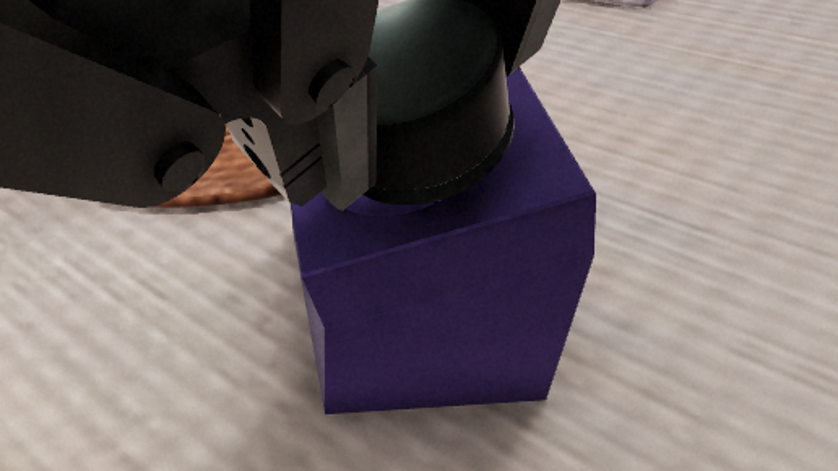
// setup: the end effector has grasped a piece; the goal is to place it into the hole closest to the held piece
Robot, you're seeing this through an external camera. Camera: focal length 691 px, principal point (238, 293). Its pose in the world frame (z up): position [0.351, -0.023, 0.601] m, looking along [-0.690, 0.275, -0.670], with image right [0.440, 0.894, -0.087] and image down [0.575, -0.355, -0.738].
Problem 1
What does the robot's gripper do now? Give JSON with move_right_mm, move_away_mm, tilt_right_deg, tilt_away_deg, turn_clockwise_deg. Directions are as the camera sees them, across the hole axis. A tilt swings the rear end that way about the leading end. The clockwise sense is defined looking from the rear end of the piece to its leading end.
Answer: {"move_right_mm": -4.9, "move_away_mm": 6.4, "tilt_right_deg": 2, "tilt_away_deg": 5, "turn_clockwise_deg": 0}

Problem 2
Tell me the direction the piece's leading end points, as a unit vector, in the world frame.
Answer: [-0.06, 0.37, -0.93]

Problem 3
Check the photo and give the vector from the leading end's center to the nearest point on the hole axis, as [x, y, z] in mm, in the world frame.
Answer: [-7.9, -1.2, -0.4]

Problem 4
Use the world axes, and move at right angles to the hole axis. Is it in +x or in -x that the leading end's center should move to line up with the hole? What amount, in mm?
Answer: -x, 8 mm

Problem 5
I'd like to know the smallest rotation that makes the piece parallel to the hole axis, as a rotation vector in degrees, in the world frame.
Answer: [-4, -3, -1]

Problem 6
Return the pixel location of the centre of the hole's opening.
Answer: (397, 156)

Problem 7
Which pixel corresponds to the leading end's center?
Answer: (422, 136)

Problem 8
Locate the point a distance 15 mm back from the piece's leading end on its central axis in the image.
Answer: (404, 70)

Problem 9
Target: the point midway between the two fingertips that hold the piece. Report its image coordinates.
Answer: (397, 74)

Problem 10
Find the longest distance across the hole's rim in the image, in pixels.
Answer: 167 px

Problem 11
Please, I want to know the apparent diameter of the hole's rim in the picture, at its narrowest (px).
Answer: 106 px

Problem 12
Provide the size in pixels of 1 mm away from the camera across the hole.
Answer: 3.5

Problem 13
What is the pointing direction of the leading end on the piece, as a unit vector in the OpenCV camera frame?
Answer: [0.38, 0.52, 0.76]

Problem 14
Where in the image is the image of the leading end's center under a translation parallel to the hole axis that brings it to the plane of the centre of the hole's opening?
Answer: (429, 172)
